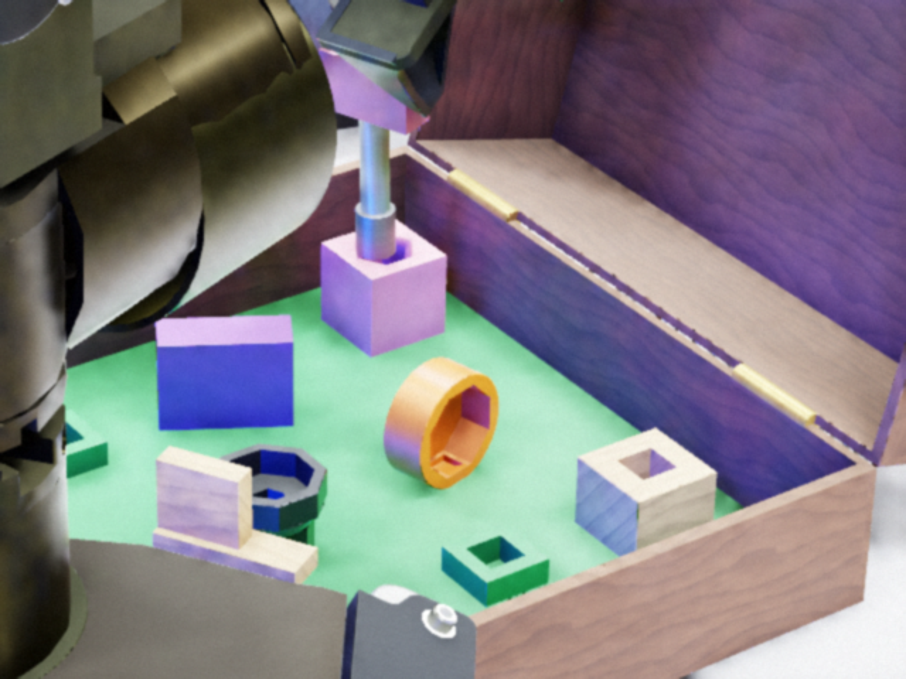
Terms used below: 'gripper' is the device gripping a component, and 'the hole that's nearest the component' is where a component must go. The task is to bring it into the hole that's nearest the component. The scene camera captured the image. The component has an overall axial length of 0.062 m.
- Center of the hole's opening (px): (383, 248)
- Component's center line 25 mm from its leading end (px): (374, 173)
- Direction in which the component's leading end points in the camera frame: [0.00, 0.85, 0.52]
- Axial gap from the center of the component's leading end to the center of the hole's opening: 1.0 mm
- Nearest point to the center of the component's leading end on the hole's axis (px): (383, 245)
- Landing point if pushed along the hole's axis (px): (375, 253)
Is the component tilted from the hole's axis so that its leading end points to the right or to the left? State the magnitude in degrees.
Right, 1 deg
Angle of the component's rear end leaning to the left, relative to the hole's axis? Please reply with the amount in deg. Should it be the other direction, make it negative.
+1
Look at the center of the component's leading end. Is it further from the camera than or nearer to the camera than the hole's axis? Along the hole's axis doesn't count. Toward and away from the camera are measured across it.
Nearer
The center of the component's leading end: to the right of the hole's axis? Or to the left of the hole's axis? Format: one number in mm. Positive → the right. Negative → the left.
-2.2
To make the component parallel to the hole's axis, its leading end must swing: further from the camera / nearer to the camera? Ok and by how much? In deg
Nearer, 1 deg
